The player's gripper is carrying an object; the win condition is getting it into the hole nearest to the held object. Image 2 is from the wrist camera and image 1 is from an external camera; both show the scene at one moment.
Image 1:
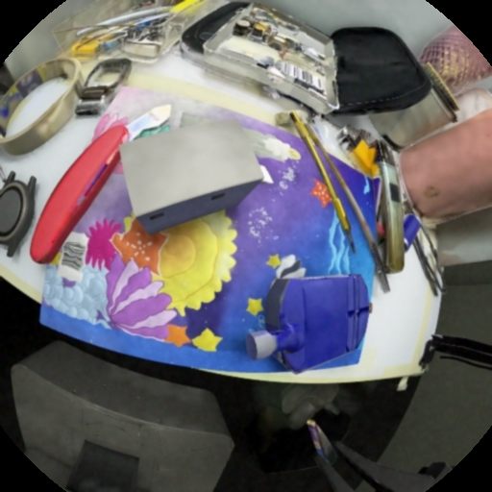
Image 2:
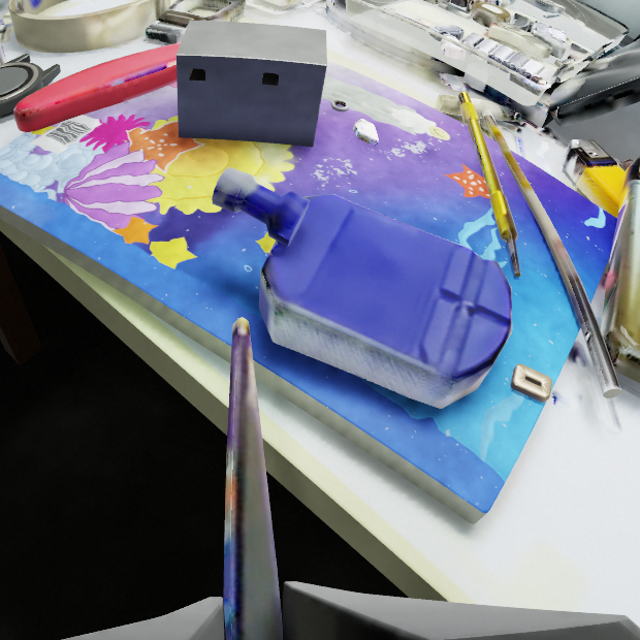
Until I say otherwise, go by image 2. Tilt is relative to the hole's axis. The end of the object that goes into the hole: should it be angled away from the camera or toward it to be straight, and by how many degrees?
Away from the camera, 13°
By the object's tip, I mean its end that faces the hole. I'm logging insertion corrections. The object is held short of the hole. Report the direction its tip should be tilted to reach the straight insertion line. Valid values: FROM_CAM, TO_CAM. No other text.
FROM_CAM
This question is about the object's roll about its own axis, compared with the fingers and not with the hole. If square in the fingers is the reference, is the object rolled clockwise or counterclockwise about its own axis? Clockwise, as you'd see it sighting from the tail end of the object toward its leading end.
clockwise
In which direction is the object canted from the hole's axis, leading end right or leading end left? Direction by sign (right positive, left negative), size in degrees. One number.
-7
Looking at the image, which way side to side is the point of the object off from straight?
Left
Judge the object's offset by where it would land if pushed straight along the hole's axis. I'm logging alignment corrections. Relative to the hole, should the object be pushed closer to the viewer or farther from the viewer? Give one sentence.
It should be pushed farther from the viewer.
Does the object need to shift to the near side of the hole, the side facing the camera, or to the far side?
far
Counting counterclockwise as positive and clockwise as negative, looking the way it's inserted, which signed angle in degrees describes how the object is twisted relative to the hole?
-19°
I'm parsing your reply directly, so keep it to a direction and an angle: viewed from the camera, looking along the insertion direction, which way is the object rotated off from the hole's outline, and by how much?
clockwise 19°
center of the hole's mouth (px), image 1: [218, 196]
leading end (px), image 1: [311, 421]
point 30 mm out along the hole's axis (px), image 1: [246, 270]
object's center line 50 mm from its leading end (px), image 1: [323, 444]
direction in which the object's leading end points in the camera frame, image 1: [-0.38, -0.88, -0.27]
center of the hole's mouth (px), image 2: [270, 78]
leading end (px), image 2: [241, 319]
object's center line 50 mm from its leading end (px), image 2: [254, 567]
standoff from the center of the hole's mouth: 111.1 mm
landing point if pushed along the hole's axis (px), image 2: [270, 61]
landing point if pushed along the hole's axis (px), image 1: [220, 190]
